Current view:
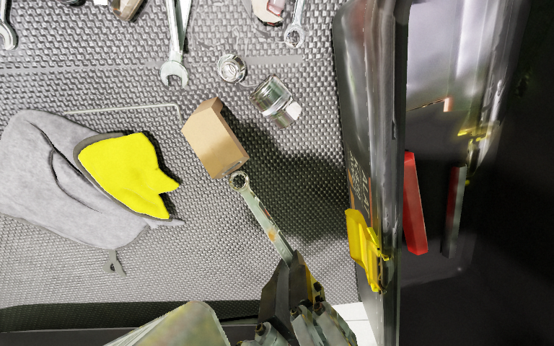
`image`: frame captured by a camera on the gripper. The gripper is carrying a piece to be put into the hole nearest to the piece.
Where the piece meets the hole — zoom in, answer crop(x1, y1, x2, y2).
crop(190, 140, 290, 240)
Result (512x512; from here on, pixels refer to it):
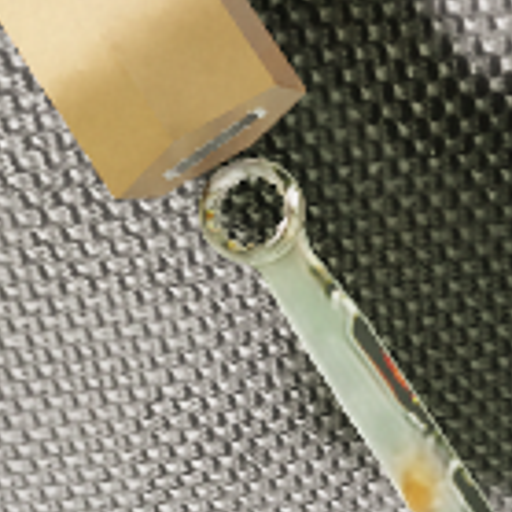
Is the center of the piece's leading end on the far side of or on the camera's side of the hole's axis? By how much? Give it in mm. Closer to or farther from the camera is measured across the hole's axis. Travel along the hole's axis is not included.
Can't tell exactly from this view: somewhere between 6 mm to the camera's side and 5 mm to the far side. A closer look or another angle would help.
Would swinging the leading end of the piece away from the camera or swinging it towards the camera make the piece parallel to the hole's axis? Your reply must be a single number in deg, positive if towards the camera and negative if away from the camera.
1.7
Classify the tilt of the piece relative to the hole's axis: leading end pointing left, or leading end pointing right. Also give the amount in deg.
1.3° right
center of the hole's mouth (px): (215, 144)
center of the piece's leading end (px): (224, 167)
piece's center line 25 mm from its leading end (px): (311, 306)
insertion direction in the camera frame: [-0.56, -0.82, 0.09]
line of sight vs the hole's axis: 77.9°
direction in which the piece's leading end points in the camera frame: [-0.54, -0.83, 0.12]
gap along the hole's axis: 3 mm
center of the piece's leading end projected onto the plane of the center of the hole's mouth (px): (212, 149)
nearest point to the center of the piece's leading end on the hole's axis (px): (227, 162)
